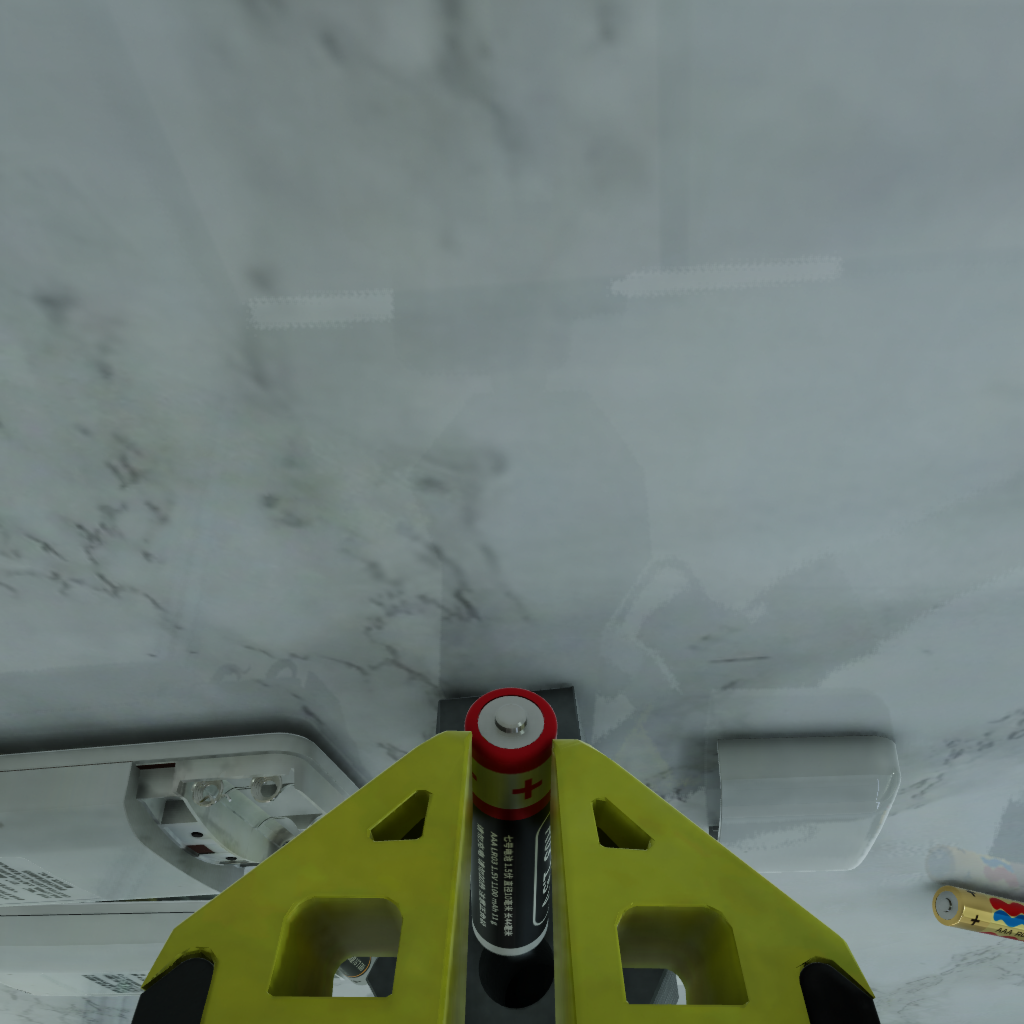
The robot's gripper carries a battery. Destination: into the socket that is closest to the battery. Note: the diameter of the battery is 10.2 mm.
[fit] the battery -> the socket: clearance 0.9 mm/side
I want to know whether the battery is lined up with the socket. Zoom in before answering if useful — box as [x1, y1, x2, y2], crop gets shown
[340, 644, 720, 1024]
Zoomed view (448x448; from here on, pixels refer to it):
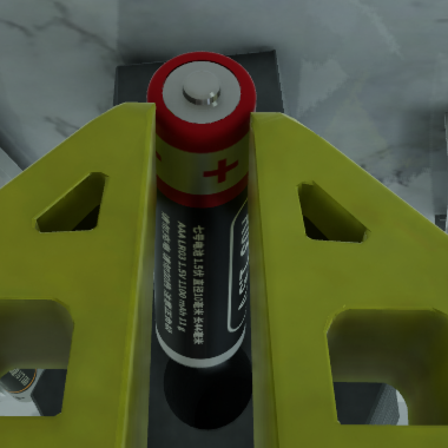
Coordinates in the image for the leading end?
x=200, y=329
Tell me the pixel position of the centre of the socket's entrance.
x=208, y=380
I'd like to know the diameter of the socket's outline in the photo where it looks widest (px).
96 px
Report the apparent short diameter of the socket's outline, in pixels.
89 px
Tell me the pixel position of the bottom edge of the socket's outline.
x=208, y=429
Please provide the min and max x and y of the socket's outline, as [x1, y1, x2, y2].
[163, 333, 253, 429]
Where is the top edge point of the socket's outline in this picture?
x=208, y=333
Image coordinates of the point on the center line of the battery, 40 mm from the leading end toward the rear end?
x=201, y=114
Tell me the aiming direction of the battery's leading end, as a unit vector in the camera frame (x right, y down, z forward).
[0.00, 0.75, 0.66]
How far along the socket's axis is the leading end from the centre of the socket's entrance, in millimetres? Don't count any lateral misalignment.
Can't tell exactly when looking along the axis: about 18 to 38 mm. A side view would help.
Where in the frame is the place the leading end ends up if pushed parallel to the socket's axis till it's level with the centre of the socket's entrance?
x=232, y=381
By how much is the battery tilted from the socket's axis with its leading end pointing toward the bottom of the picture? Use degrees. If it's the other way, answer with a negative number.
15
